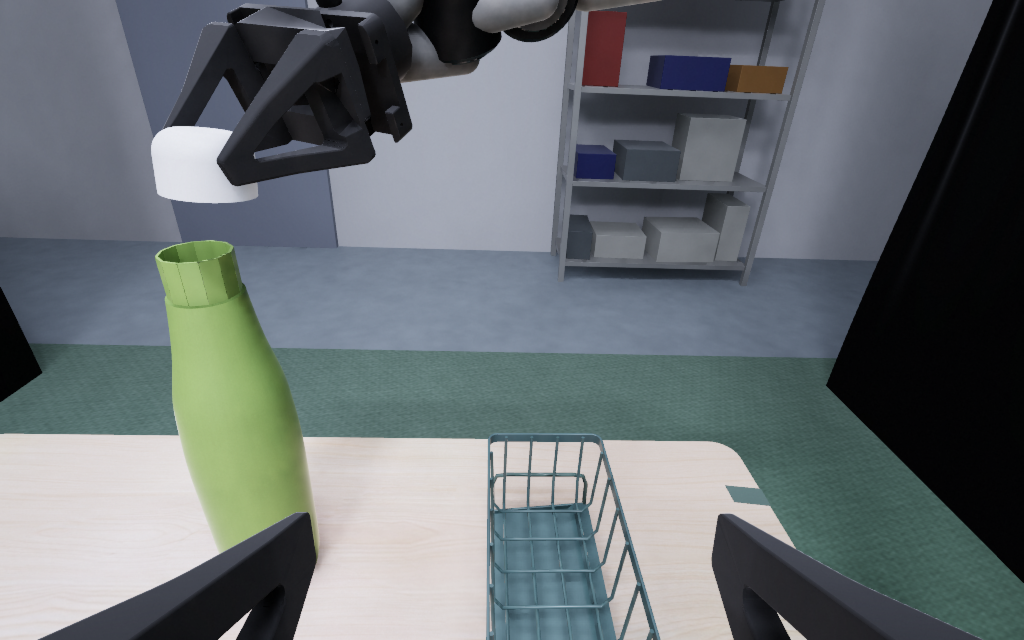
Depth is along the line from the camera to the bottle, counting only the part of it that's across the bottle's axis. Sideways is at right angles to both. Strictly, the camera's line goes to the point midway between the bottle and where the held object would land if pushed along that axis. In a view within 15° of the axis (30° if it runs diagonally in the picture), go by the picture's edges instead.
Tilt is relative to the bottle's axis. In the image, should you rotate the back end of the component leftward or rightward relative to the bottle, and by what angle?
Leftward, 6°
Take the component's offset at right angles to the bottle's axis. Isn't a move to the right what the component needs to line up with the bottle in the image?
No
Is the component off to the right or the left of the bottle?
It's off to the right.
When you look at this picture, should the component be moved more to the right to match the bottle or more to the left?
left
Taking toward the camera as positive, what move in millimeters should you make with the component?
-20.1 mm
